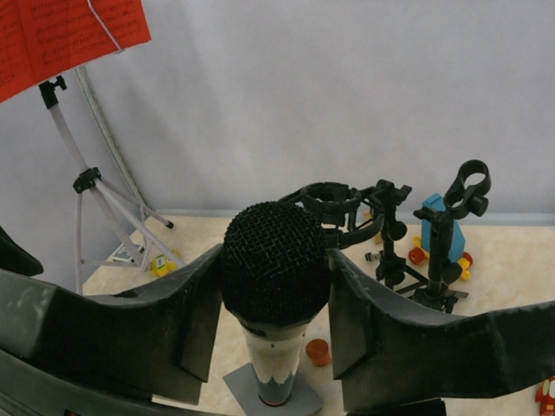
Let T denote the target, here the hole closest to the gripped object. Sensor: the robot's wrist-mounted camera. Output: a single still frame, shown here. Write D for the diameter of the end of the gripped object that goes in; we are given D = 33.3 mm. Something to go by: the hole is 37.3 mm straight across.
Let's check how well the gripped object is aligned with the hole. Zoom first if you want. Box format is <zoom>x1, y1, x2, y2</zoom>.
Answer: <zoom>220, 316, 320, 416</zoom>
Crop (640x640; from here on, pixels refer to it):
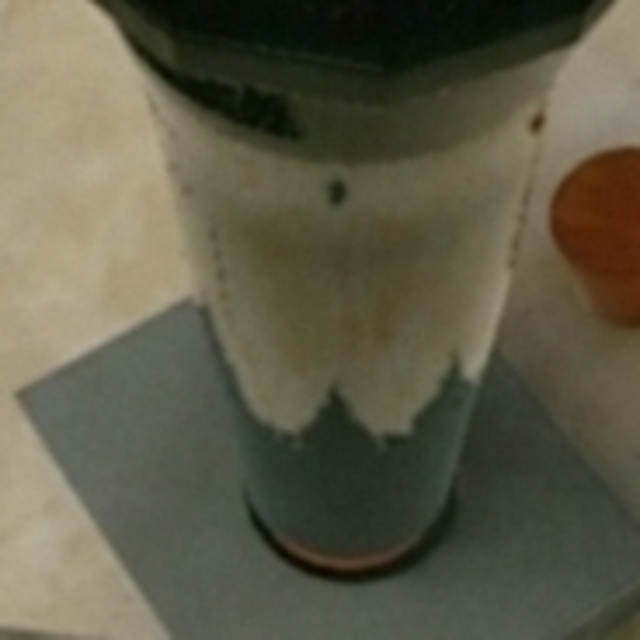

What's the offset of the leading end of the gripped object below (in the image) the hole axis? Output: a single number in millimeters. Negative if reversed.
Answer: 2

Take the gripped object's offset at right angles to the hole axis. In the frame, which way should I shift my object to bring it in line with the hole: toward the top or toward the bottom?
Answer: top

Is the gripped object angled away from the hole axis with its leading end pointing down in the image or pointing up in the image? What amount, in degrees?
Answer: 3 degrees down

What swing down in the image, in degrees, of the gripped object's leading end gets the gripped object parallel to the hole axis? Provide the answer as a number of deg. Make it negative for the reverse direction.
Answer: -3

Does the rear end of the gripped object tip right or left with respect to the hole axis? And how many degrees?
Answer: 1 degree right

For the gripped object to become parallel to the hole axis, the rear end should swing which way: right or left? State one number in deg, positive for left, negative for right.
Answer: 1
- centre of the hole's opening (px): x=352, y=482
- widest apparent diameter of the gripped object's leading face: 190 px
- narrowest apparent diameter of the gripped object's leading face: 170 px
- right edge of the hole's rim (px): x=462, y=481
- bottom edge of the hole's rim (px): x=352, y=583
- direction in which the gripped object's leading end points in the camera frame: [-0.01, 0.77, 0.64]
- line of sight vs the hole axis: 10 degrees
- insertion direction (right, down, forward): [0.00, 0.73, 0.68]

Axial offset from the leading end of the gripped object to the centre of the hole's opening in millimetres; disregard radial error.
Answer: Can't tell exactly from nearly end-on: roughly 0 to 35 mm. A side view would settle it.
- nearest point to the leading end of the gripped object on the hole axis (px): x=352, y=472
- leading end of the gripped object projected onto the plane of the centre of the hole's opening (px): x=348, y=491
